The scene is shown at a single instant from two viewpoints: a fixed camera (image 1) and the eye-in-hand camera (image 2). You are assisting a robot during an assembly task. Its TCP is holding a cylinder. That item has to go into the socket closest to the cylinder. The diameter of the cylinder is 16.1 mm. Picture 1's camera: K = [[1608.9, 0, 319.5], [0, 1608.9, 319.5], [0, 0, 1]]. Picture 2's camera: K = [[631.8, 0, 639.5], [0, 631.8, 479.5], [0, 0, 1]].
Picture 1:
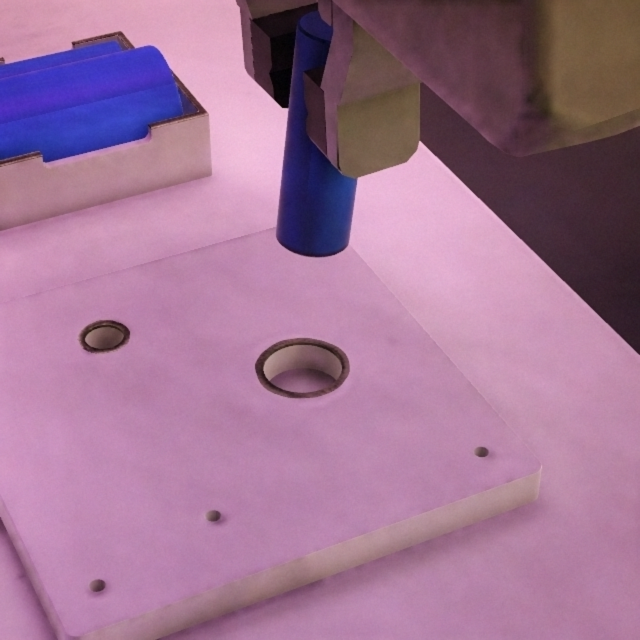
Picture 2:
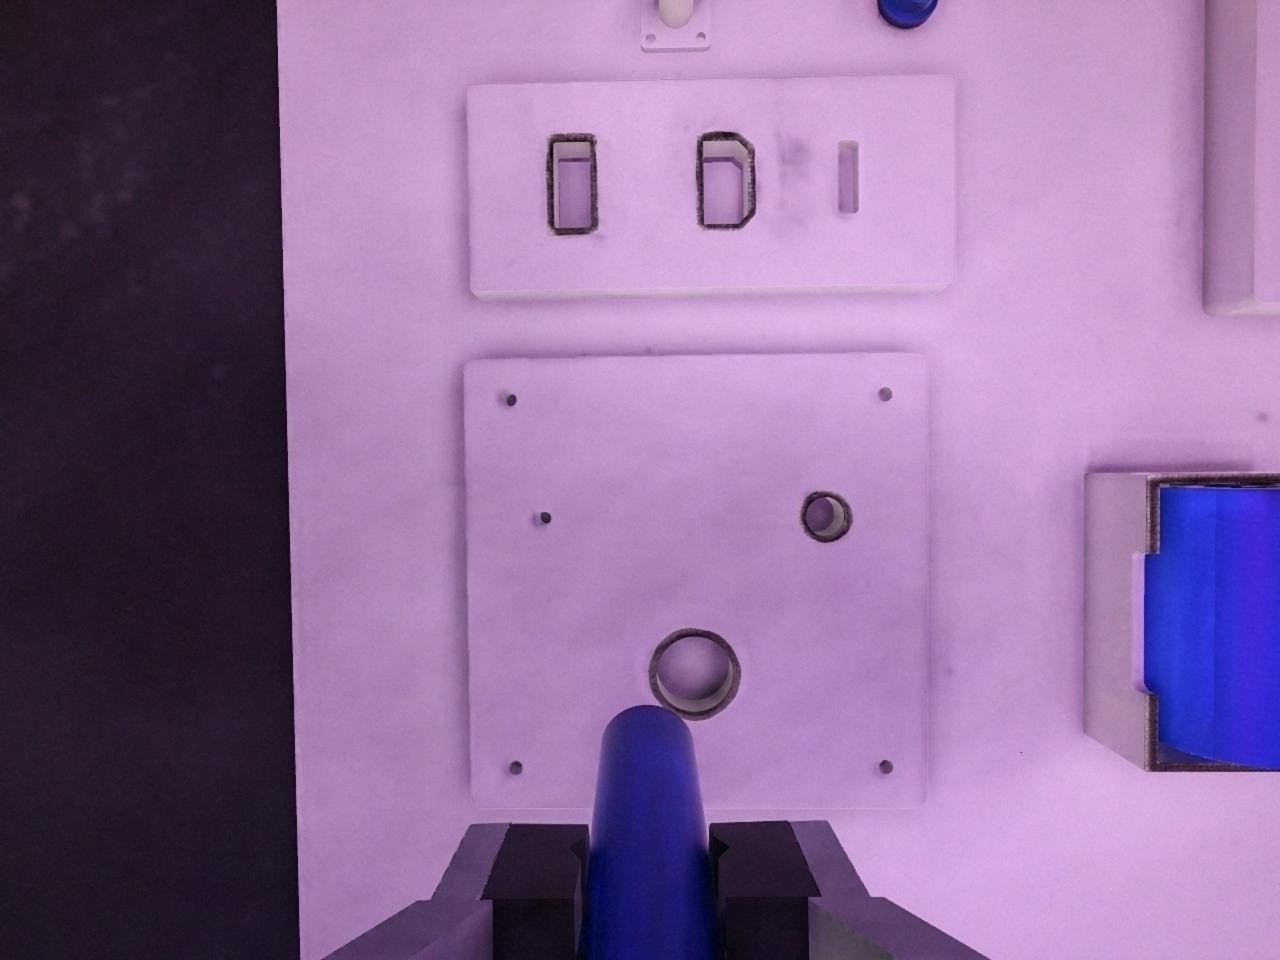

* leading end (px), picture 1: (312, 238)
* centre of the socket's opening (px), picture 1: (302, 367)

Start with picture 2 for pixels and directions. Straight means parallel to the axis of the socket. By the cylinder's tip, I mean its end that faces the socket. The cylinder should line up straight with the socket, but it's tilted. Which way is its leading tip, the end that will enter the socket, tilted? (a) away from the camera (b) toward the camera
b
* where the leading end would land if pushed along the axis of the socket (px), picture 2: (648, 664)
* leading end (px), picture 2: (647, 746)
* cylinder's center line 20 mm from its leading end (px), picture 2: (648, 827)
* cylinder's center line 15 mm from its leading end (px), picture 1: (319, 177)

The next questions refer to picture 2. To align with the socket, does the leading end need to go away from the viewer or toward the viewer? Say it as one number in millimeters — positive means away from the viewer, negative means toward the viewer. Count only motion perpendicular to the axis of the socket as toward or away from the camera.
3.5

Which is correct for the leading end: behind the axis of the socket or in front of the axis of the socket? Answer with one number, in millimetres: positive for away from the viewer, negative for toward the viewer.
-3.5
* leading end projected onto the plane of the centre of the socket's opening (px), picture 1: (313, 397)
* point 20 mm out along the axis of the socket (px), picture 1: (301, 299)
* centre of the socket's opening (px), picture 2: (694, 674)

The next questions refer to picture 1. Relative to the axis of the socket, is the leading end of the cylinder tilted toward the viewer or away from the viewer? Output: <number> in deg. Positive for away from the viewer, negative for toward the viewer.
-4
